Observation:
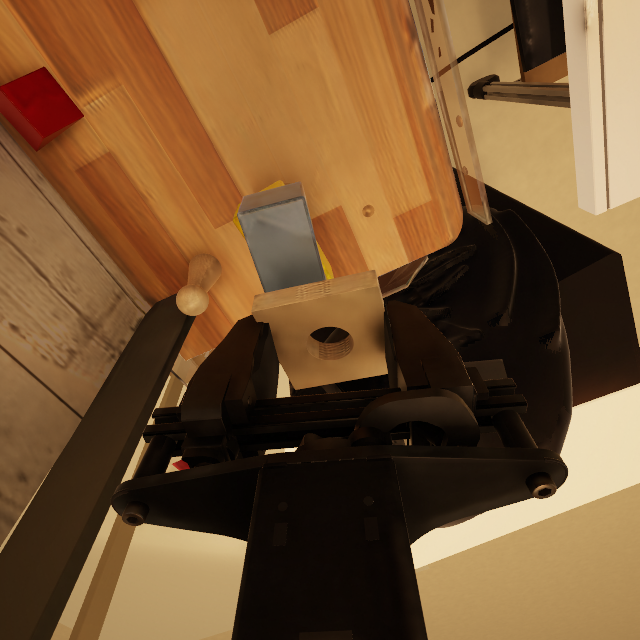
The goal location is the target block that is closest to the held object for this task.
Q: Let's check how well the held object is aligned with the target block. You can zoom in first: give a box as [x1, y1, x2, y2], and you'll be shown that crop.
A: [180, 100, 510, 430]
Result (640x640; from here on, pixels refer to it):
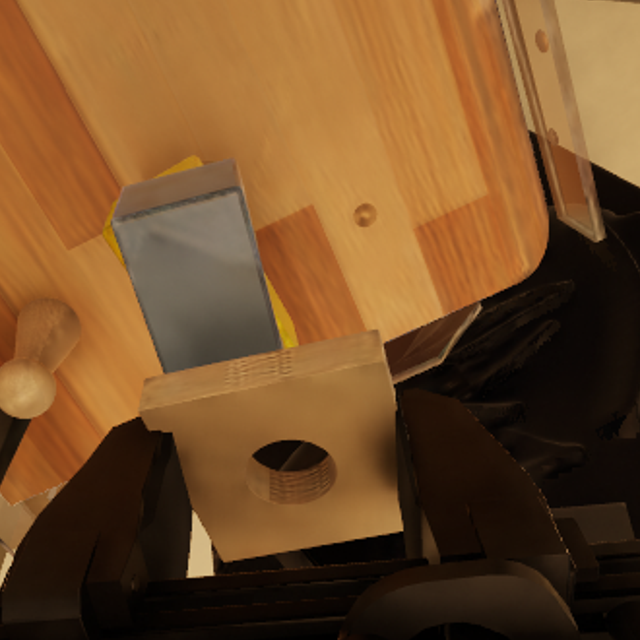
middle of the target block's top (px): [212, 329]
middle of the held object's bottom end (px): [291, 439]
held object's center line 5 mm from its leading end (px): [292, 457]
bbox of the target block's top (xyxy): [107, 185, 301, 448]
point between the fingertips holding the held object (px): [287, 448]
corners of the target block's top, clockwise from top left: [107, 220], [242, 185], [301, 421], [188, 448]
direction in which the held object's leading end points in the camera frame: [0.00, -0.66, 0.75]
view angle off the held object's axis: 42 degrees
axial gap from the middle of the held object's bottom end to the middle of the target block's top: 39.3 mm
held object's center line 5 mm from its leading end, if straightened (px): [294, 453]
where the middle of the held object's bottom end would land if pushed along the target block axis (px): [274, 350]

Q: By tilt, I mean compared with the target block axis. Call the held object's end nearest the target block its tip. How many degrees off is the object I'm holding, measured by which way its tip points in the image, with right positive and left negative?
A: 6°

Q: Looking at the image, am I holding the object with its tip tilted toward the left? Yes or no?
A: No

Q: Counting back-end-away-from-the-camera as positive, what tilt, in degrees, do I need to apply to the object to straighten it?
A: -9 degrees

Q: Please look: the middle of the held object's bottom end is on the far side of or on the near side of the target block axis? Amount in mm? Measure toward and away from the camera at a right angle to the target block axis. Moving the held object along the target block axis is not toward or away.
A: far side, 7.2 mm

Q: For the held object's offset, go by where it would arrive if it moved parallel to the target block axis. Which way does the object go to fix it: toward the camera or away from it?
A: Toward the camera, 7.2 mm.

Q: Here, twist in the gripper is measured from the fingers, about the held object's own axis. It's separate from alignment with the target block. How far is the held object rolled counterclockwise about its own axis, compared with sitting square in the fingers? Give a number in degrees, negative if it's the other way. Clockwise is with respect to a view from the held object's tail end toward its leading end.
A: 10

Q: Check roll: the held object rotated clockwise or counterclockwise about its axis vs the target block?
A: counterclockwise

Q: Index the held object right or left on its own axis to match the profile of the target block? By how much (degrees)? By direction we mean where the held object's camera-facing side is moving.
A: right, 4 degrees
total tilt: 11 degrees
